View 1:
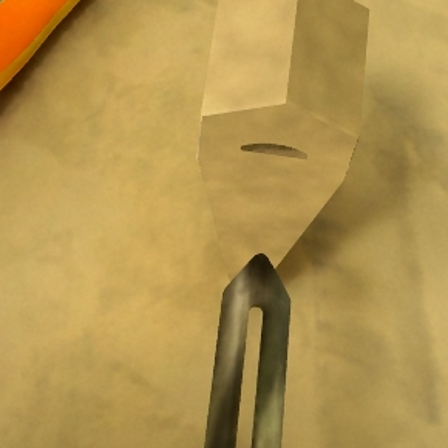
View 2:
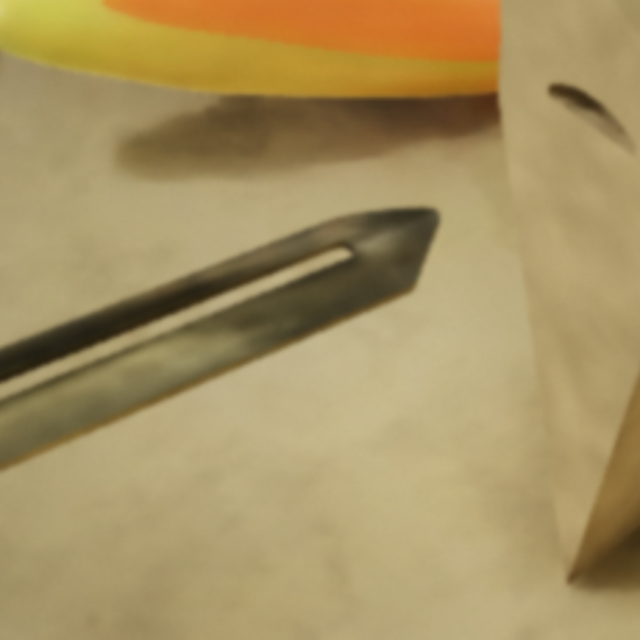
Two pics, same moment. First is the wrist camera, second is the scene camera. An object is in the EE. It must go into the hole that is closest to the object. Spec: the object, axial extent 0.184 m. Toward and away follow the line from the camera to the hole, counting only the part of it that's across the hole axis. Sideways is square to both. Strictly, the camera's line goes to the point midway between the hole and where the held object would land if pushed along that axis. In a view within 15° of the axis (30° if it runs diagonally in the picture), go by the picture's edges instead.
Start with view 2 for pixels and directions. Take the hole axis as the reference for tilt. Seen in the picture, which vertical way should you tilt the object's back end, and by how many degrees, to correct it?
Down, 8°
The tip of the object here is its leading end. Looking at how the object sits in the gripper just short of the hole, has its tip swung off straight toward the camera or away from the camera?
Its tip has swung 10° away from the camera.
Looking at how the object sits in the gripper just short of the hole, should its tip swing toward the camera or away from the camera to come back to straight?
Its tip should swing 10° toward the camera.
